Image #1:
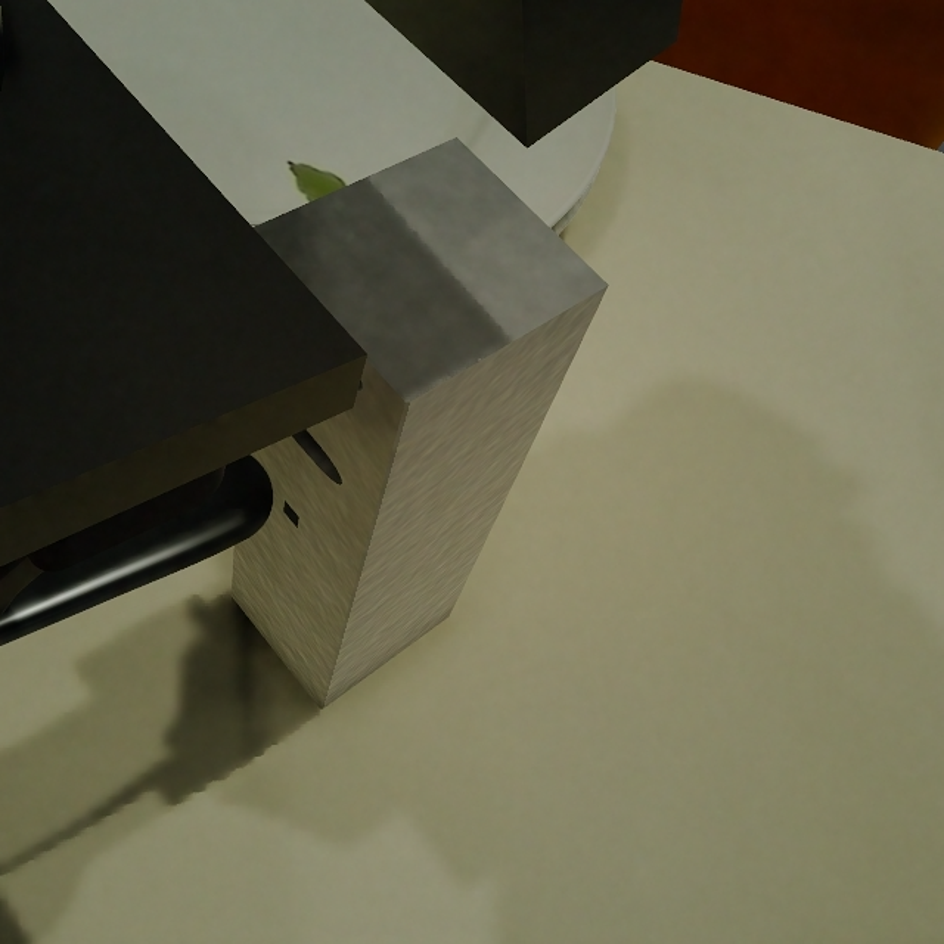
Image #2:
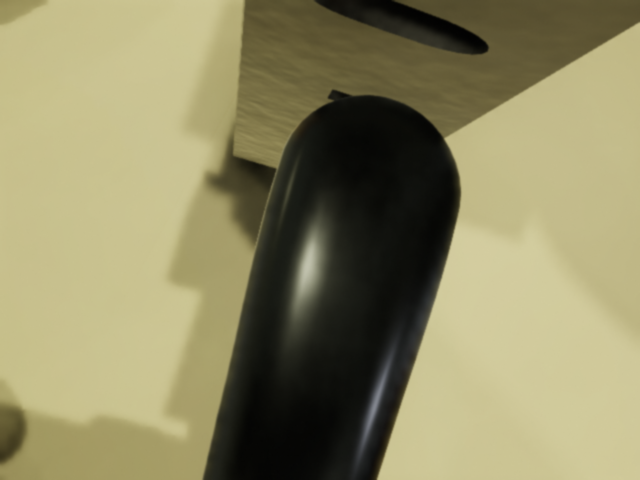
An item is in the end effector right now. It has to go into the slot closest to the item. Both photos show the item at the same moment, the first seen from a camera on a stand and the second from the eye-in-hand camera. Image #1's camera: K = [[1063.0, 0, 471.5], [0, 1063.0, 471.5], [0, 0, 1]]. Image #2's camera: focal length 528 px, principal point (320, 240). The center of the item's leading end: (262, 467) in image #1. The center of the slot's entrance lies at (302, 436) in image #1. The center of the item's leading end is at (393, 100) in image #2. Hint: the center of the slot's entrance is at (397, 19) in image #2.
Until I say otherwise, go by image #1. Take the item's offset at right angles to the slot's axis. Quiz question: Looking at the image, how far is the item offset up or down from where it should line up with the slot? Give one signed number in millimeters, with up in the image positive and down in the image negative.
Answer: -1.2 mm

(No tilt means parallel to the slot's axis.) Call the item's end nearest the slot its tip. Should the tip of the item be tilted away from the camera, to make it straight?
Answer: No
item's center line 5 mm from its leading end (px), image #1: (238, 479)
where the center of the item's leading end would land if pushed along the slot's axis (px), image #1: (308, 440)
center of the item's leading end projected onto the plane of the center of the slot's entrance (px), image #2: (413, 20)
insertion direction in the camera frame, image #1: [0.73, -0.48, 0.48]

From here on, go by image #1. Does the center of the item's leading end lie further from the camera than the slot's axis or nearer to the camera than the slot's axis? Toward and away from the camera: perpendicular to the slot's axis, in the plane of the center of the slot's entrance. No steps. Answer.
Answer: nearer

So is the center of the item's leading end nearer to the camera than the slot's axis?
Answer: yes
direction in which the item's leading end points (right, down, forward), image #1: [0.72, -0.42, 0.55]
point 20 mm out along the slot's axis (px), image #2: (355, 180)
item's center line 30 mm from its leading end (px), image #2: (328, 358)
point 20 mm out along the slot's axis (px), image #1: (208, 490)

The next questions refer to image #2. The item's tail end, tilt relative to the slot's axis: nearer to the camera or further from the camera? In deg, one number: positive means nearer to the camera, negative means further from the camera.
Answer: 5
